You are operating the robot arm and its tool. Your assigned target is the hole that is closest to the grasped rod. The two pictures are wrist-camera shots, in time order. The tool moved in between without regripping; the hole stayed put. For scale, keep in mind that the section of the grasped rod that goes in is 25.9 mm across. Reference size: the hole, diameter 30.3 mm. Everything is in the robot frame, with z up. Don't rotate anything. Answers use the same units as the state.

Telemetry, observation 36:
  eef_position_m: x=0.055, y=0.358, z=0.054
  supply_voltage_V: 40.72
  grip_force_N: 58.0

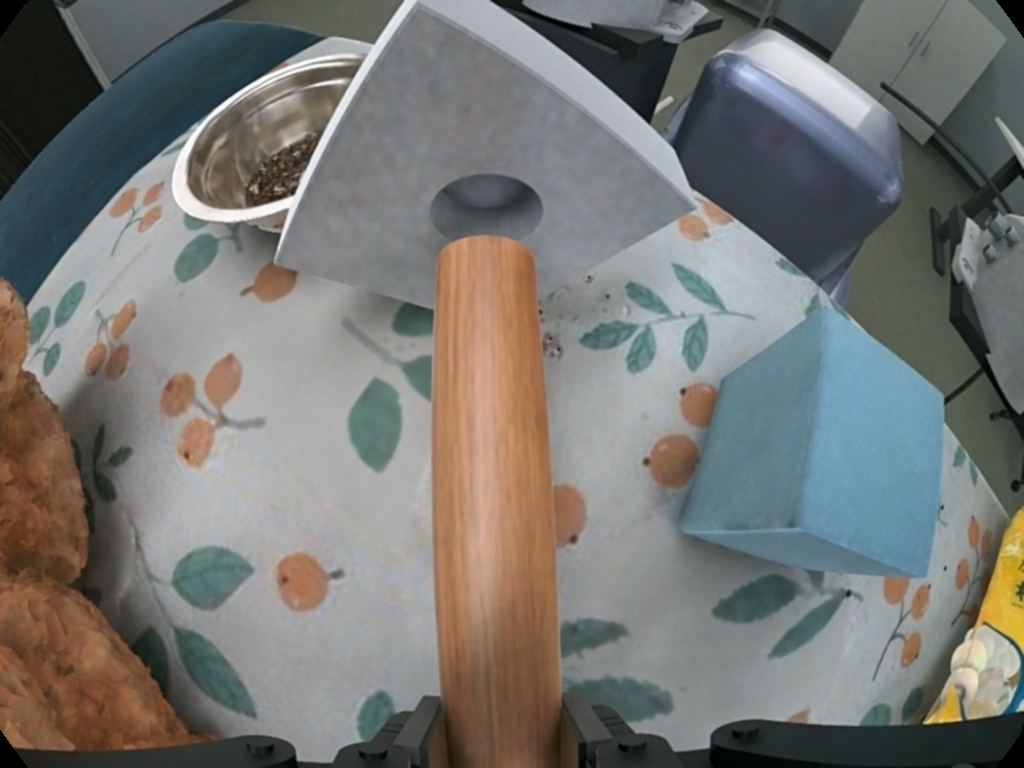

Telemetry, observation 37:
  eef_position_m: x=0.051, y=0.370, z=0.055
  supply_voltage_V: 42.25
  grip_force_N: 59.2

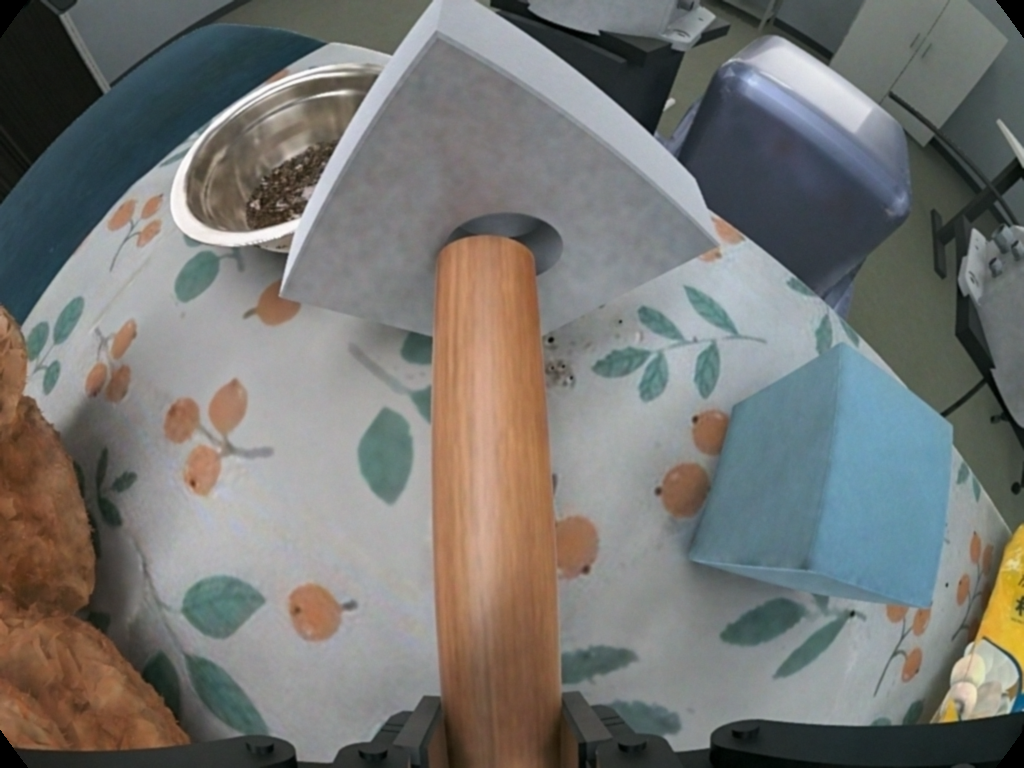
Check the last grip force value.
59.2 N
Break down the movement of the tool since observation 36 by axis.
x=-0.004, y=0.012, z=0.001
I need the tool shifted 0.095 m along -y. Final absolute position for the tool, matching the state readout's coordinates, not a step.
x=0.051, y=0.275, z=0.055
